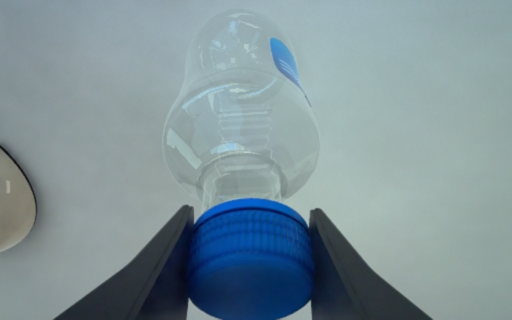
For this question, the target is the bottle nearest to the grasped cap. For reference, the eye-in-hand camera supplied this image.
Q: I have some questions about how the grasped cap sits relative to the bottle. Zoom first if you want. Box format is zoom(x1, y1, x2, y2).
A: zoom(130, 50, 400, 320)
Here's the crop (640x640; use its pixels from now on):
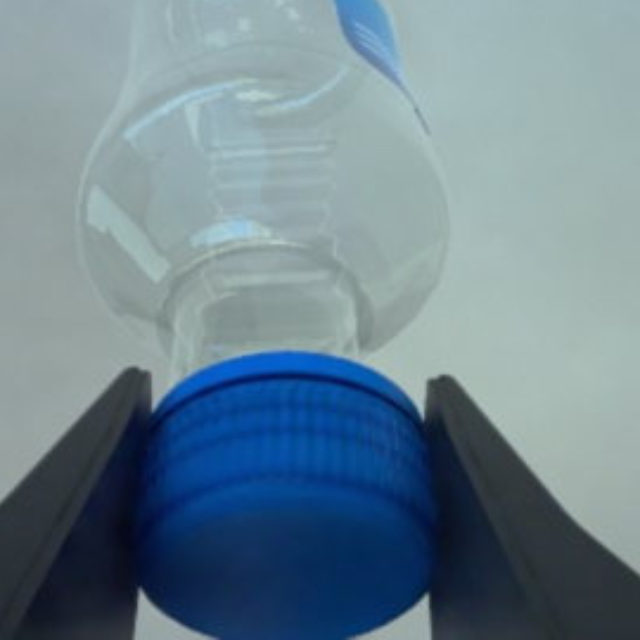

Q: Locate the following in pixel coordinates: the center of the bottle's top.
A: (265, 411)

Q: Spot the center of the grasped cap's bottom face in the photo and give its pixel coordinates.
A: (285, 446)

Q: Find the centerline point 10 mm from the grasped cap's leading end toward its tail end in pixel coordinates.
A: (286, 523)

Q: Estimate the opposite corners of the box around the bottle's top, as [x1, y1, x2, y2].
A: [166, 338, 364, 473]

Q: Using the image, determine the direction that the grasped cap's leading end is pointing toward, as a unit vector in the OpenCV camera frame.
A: [-0.02, -0.65, 0.76]

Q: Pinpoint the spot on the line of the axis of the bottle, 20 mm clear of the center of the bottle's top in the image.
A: (265, 542)

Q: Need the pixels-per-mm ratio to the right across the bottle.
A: 7.4

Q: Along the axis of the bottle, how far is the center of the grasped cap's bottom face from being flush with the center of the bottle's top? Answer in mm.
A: 14 mm

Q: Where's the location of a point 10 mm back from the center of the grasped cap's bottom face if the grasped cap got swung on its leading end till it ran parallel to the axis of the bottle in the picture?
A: (287, 521)

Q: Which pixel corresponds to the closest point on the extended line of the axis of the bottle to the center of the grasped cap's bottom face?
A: (265, 496)

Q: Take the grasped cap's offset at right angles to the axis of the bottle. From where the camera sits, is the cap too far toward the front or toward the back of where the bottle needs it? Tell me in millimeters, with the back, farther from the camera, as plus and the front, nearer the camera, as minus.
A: -9 mm

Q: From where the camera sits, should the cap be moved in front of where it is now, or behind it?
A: behind

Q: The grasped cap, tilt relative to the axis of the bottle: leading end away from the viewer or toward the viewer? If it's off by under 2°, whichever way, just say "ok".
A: toward

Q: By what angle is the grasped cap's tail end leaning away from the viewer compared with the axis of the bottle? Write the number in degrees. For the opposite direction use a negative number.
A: 3
